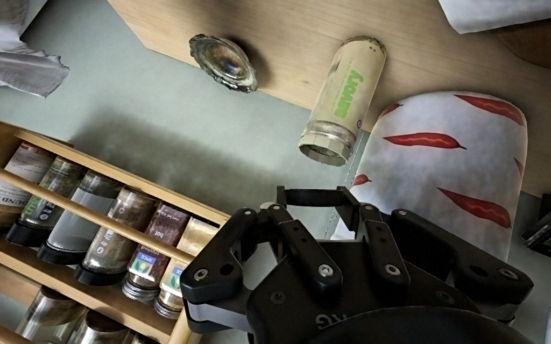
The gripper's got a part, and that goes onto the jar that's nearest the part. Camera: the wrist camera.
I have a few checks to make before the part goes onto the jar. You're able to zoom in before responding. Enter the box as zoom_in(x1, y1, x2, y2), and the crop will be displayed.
zoom_in(260, 100, 390, 230)
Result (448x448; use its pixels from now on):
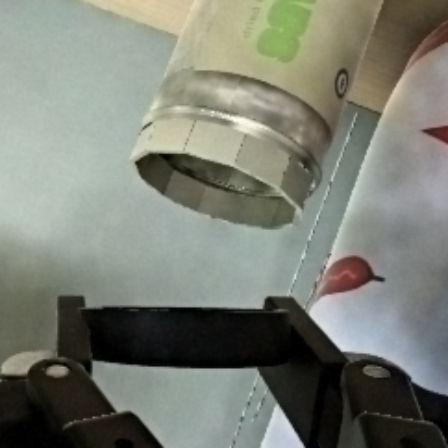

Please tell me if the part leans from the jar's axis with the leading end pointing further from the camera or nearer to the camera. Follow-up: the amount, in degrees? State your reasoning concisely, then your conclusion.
If it were straight, the part would be seen about 82° from end-on
It's seen about 91° from end-on
Its back end leans 91 - 82 = 9° further from the camera, so its leading end points nearer to the camera
Final answer: nearer, 9°

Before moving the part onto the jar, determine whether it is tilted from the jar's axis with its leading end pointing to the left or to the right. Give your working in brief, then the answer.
Leading end at (180, 308)
10 mm back along its center line: (180, 349)
If it were straight, that would be at (166, 346)
The difference has a component of 15.0 px to the right
At about 4.24 px/mm, that's 15.0 / 4.24 = 3.5 mm
Its back end leans asin(3.5 / 10) = 20° that way, so its leading end points to the left
Final answer: left
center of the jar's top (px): (212, 192)
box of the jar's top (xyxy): [130, 149, 301, 229]
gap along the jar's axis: 29.9 mm
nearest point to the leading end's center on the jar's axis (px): (169, 302)
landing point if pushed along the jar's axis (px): (223, 198)
